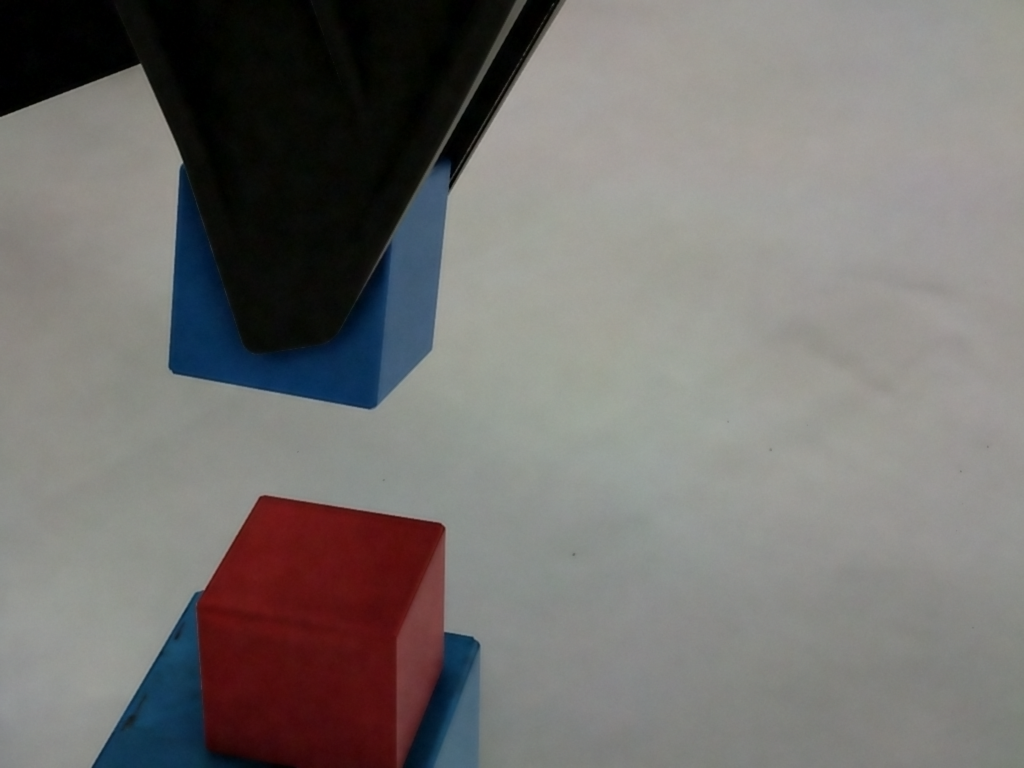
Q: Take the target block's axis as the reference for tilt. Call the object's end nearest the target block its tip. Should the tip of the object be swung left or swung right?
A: It should be swung right.
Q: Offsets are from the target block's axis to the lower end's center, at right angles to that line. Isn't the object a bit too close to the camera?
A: No
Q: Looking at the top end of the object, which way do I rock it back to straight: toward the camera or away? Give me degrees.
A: Toward the camera, 13°
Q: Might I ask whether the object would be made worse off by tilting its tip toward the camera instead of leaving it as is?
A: Yes
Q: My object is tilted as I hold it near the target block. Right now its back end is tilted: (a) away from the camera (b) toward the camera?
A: a
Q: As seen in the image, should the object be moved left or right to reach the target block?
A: Right
